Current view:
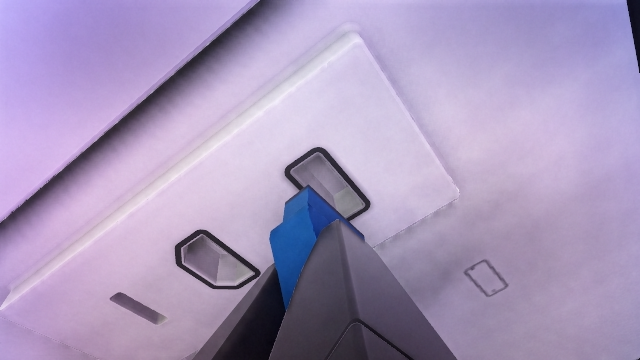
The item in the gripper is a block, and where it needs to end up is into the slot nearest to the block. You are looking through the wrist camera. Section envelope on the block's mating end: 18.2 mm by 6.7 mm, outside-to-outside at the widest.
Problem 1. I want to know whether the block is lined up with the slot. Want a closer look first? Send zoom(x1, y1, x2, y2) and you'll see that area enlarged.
zoom(220, 130, 380, 290)
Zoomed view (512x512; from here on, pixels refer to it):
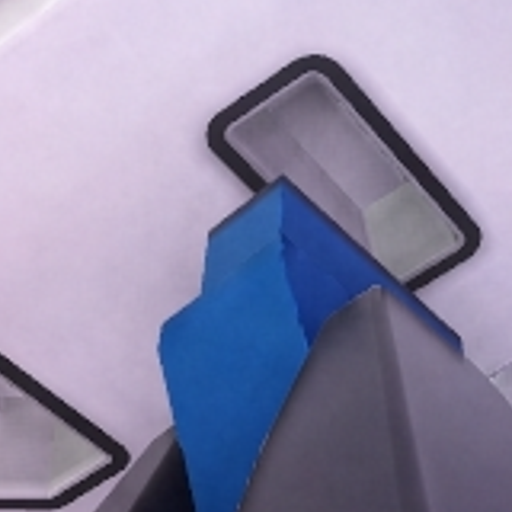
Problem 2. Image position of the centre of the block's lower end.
[338, 286]
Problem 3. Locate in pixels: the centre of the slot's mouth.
[350, 190]
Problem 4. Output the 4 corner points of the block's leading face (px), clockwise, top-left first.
[207, 231], [282, 173], [462, 338], [388, 387]
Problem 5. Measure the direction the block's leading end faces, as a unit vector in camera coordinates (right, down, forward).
[0.00, -0.53, 0.85]
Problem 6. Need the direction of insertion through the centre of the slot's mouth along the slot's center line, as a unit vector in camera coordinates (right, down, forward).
[-0.12, -0.56, 0.82]
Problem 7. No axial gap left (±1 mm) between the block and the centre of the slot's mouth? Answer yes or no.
no
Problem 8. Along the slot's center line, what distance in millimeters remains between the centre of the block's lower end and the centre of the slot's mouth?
10.0 mm
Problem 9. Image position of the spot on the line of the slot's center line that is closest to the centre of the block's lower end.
[371, 277]
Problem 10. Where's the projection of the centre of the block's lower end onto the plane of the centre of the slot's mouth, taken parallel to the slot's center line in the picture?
[320, 198]
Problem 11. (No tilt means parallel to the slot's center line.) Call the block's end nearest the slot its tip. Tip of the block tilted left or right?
Right
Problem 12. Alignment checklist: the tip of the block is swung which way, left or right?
right
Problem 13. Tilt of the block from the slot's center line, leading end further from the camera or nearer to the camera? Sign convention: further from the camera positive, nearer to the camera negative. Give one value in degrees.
4.2
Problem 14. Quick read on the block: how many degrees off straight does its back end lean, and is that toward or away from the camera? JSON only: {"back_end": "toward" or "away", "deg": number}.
{"back_end": "toward", "deg": 4.2}
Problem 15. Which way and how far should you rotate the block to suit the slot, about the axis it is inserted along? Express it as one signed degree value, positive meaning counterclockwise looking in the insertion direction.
-6.2°
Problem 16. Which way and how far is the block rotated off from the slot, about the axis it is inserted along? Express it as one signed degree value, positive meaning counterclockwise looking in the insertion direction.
+6.2°
